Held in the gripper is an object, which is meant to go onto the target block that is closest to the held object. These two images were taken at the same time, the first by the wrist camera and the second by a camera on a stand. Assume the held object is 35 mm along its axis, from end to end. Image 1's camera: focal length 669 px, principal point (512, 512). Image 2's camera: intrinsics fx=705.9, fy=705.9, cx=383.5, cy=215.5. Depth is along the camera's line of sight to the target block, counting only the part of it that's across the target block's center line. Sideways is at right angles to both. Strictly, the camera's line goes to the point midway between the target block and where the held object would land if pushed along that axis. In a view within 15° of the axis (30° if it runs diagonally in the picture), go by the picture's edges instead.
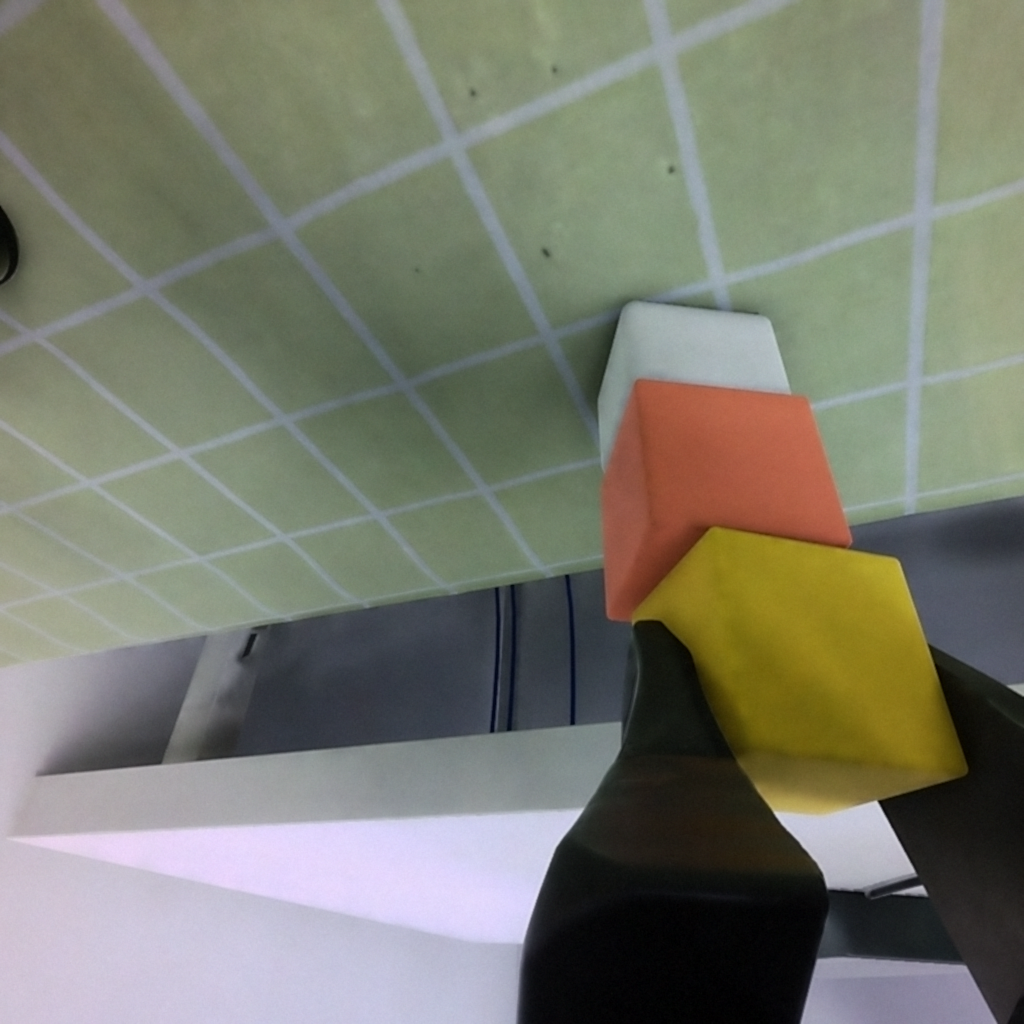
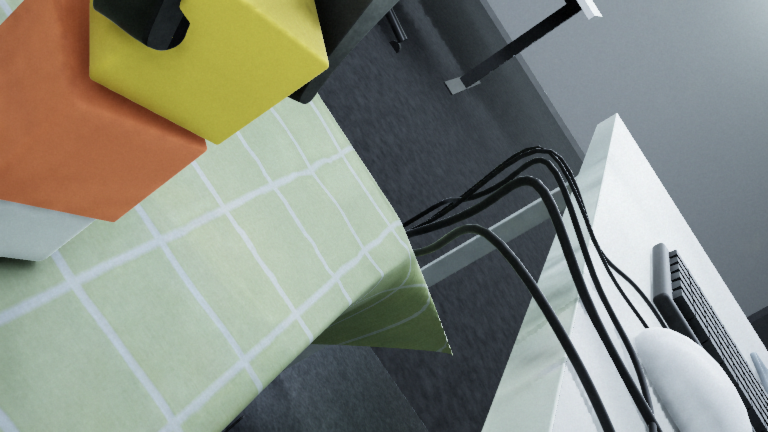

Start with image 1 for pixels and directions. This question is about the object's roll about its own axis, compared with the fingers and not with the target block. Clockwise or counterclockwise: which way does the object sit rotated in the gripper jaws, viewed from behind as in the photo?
Clockwise
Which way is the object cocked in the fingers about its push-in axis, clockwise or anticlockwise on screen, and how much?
clockwise, 13°
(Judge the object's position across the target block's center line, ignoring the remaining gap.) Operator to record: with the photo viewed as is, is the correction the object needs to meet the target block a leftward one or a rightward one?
Leftward
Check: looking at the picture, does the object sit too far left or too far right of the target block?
Too far right
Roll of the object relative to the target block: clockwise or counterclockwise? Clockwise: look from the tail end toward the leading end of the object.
clockwise
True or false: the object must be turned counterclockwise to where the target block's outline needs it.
True
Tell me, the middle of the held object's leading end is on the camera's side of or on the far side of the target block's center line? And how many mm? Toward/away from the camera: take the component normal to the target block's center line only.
0.4 mm to the camera's side
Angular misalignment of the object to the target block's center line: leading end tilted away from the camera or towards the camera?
towards
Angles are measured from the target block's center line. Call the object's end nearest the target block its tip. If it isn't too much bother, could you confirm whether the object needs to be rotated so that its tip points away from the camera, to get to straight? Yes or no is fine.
Yes
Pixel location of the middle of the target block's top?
(718, 586)
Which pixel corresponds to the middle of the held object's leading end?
(753, 586)
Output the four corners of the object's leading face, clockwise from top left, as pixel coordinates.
(711, 523), (900, 556), (785, 635), (629, 612)
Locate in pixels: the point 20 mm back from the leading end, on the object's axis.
(773, 694)
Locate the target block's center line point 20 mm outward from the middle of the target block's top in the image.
(734, 689)
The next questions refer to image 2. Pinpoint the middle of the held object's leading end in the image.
(154, 60)
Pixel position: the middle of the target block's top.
(133, 64)
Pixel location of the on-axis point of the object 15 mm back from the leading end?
(199, 23)
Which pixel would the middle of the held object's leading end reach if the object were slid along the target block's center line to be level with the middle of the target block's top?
(151, 63)
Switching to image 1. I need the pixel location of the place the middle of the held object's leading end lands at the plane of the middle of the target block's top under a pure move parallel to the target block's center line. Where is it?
(752, 581)
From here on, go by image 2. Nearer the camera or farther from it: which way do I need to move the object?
Nearer the camera.
